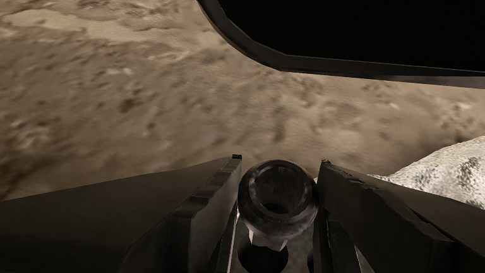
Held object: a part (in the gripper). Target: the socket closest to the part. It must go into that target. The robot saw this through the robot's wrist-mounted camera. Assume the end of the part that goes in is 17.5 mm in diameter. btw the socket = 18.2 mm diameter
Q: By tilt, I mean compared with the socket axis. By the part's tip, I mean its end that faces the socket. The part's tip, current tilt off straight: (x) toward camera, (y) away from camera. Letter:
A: y

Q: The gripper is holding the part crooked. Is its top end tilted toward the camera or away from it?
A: toward

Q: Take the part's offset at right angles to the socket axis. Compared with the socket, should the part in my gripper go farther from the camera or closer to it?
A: It should go farther from the camera.

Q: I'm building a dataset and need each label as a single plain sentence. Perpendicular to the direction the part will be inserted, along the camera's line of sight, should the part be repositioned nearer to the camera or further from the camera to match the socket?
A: It should be repositioned further from the camera.

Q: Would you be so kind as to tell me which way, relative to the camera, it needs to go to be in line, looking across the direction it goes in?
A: Away from the camera
